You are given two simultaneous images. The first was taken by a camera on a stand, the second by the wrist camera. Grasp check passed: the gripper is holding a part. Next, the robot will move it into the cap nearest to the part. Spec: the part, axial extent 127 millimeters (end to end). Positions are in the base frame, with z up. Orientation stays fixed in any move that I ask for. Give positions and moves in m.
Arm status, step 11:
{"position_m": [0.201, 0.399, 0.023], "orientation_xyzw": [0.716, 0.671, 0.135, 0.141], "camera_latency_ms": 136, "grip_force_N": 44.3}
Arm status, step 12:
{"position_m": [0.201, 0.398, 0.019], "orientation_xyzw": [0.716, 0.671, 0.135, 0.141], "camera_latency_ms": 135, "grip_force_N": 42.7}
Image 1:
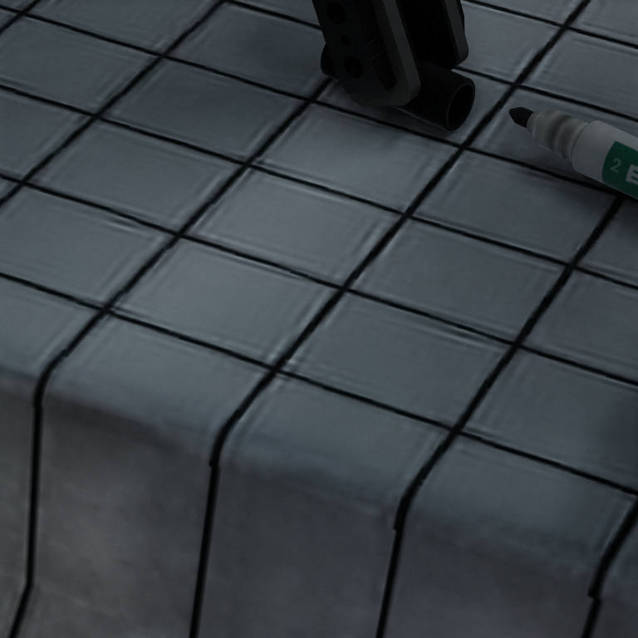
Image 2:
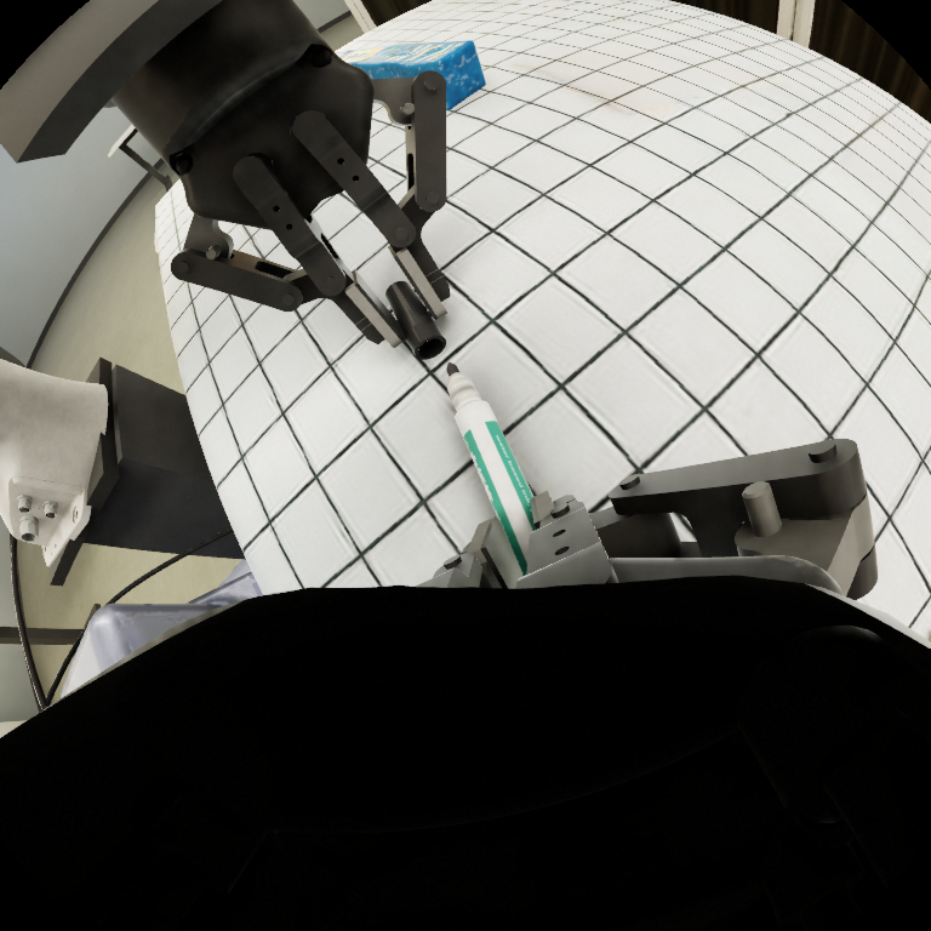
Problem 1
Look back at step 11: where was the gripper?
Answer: [0.201, 0.399, 0.023]
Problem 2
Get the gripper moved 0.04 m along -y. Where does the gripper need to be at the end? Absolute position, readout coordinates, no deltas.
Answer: [0.201, 0.358, 0.019]
